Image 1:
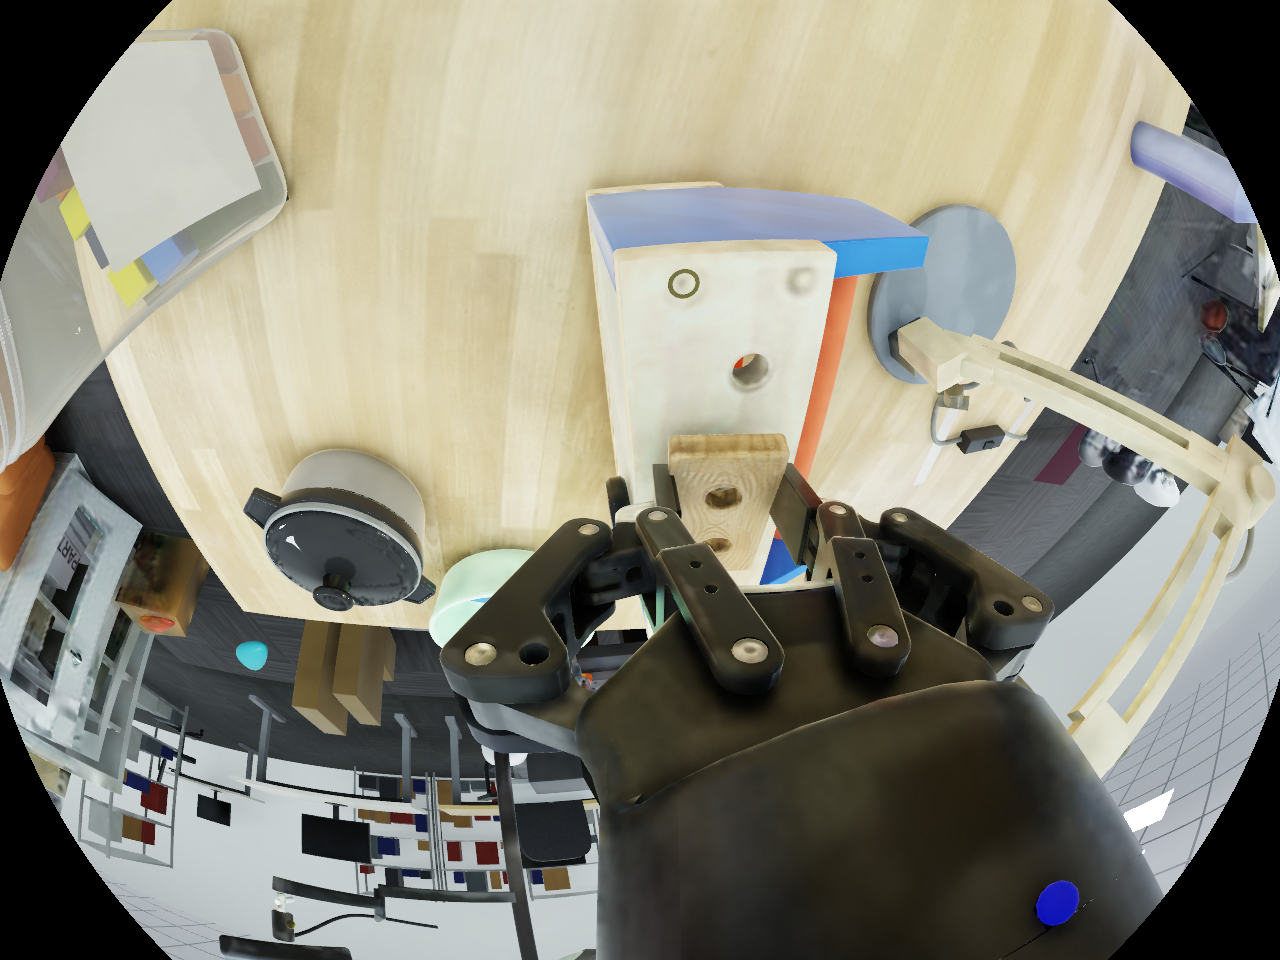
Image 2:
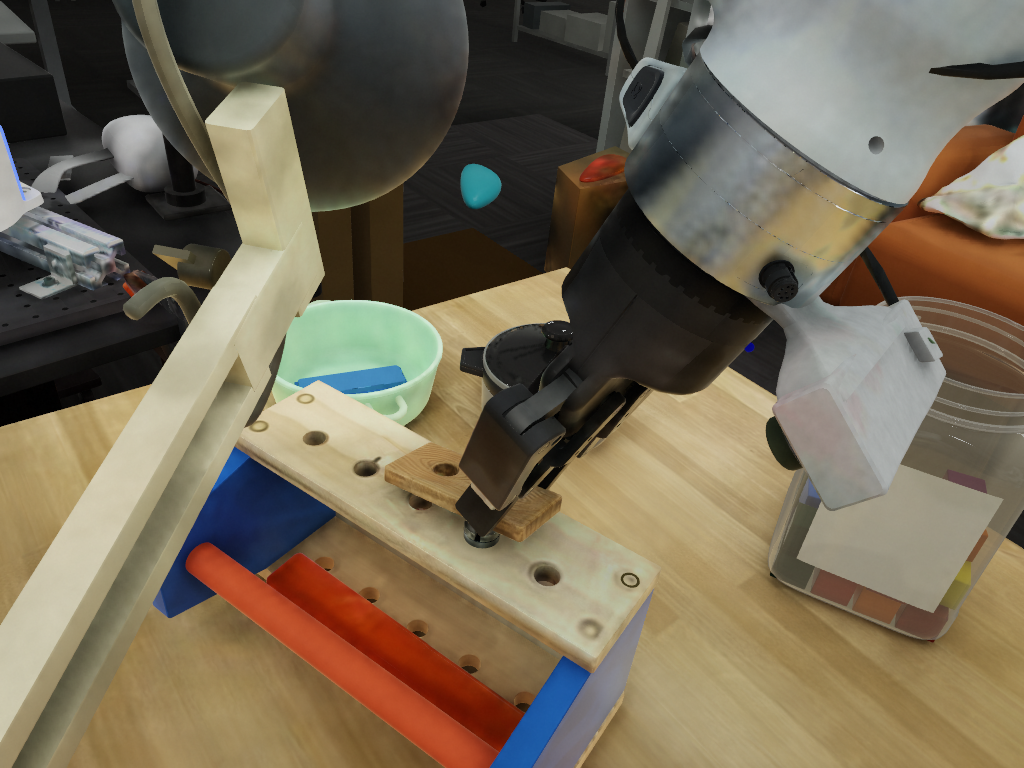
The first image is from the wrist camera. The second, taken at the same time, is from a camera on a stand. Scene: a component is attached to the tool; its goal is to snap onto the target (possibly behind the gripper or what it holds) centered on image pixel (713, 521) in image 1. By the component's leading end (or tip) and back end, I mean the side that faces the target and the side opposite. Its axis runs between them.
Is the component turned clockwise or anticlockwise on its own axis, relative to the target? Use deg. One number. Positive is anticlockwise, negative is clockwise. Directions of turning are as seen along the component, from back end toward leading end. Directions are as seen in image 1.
+0.3

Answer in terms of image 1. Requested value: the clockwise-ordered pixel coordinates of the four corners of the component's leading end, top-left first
(668, 434), (786, 431), (748, 554), (666, 557)

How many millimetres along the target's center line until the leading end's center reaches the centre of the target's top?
10 mm

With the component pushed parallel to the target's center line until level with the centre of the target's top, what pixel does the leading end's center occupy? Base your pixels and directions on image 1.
(710, 488)

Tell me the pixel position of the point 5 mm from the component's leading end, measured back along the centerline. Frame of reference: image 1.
(717, 516)

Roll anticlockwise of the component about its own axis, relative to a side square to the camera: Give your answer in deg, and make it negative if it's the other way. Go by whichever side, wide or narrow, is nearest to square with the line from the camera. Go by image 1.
-9.1

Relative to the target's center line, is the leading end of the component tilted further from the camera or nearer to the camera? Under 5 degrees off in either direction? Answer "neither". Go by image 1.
neither

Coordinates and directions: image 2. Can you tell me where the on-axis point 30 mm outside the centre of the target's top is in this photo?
(433, 451)

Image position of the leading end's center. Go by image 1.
(716, 506)

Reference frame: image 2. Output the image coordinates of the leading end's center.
(471, 495)

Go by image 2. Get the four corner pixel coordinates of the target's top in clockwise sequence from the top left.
(228, 429), (318, 378), (664, 565), (596, 659)

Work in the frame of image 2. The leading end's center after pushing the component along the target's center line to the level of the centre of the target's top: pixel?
(469, 509)

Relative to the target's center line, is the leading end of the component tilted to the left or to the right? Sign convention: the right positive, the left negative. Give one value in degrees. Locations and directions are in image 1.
+11.7

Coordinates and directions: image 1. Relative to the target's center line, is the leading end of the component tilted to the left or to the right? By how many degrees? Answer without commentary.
11.7 degrees right

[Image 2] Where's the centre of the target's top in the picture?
(432, 493)

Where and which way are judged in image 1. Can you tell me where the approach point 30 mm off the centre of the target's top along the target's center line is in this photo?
(733, 575)

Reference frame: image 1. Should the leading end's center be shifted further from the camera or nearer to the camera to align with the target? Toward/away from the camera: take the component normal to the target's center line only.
Further

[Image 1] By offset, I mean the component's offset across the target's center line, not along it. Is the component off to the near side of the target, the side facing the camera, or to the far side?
near

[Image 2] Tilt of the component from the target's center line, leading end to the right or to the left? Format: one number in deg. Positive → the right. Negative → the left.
-0.7

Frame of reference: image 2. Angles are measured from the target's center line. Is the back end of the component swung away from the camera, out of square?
Yes
